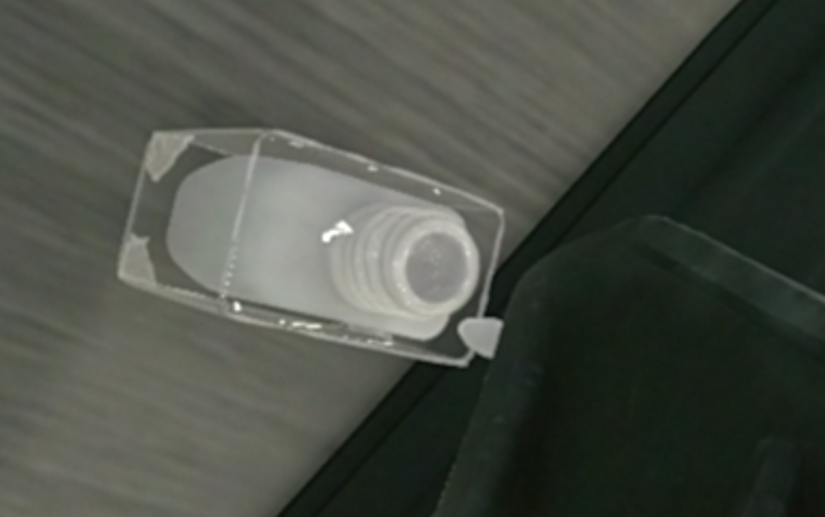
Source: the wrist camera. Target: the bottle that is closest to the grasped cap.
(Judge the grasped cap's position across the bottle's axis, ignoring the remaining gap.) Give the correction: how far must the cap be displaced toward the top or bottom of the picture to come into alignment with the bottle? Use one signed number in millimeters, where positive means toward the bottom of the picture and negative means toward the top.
-6 mm
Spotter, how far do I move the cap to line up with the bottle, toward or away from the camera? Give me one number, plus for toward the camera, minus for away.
+5 mm
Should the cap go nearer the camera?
Yes
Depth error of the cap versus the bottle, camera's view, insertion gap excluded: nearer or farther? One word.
farther
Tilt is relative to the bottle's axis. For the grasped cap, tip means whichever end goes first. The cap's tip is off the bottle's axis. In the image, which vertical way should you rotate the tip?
Down
